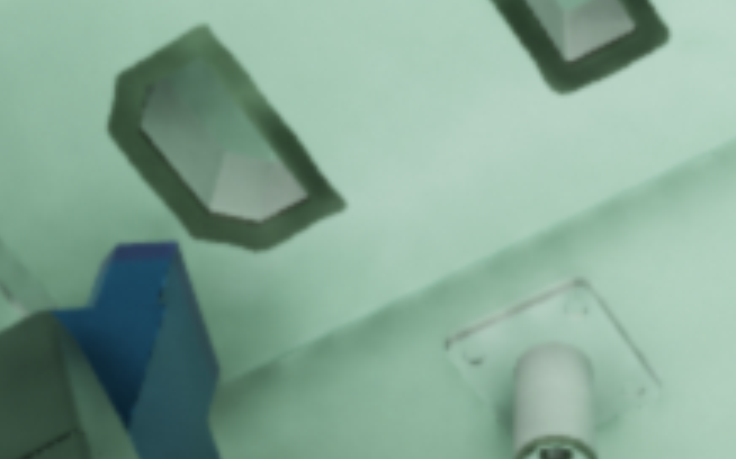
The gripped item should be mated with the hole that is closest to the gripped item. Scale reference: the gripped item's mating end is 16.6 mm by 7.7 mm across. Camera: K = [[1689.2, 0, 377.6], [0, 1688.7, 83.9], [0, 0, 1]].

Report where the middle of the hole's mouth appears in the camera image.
(213, 151)
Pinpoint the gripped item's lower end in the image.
(159, 309)
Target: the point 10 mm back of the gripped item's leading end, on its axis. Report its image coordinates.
(134, 389)
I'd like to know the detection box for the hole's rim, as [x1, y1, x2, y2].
[140, 63, 302, 225]
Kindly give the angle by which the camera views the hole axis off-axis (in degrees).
33.9 degrees
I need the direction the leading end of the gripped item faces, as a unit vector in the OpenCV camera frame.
[0.12, -0.60, 0.79]
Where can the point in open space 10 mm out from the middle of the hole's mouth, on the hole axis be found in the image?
(196, 210)
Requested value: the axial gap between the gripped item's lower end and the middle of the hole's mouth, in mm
12.2 mm
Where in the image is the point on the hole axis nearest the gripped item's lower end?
(192, 224)
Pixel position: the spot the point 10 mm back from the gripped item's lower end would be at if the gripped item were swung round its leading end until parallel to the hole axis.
(138, 380)
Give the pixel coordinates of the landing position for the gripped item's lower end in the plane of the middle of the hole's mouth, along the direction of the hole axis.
(182, 233)
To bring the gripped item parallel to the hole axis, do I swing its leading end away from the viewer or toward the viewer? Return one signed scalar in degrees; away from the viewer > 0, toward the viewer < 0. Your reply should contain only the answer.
7.2
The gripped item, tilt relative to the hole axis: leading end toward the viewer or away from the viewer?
Toward
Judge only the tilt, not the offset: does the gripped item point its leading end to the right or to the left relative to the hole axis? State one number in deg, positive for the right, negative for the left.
0.7
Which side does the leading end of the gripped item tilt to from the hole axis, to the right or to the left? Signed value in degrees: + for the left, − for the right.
-0.7
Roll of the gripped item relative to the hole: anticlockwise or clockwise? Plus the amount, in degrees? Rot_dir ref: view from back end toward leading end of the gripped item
Clockwise, 21.4 degrees
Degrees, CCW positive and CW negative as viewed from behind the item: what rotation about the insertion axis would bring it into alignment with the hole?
21.4°
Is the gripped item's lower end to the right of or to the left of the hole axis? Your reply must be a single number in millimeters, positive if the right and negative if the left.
-0.6
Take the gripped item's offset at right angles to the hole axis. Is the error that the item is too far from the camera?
Yes
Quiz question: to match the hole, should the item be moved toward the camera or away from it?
Toward it
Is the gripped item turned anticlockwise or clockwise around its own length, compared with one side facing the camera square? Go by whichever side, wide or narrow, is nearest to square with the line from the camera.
Anticlockwise
